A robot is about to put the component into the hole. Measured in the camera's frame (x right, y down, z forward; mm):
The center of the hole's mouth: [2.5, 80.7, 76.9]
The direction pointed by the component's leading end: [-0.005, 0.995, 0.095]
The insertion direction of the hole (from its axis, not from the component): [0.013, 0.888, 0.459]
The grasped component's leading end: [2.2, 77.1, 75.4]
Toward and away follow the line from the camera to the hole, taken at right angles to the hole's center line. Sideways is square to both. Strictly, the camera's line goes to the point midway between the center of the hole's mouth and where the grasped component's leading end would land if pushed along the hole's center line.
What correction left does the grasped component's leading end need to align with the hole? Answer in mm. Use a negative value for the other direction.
-0.3

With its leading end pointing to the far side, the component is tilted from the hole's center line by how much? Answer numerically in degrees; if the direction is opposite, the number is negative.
-22

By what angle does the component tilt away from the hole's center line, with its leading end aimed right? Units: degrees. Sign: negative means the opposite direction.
0
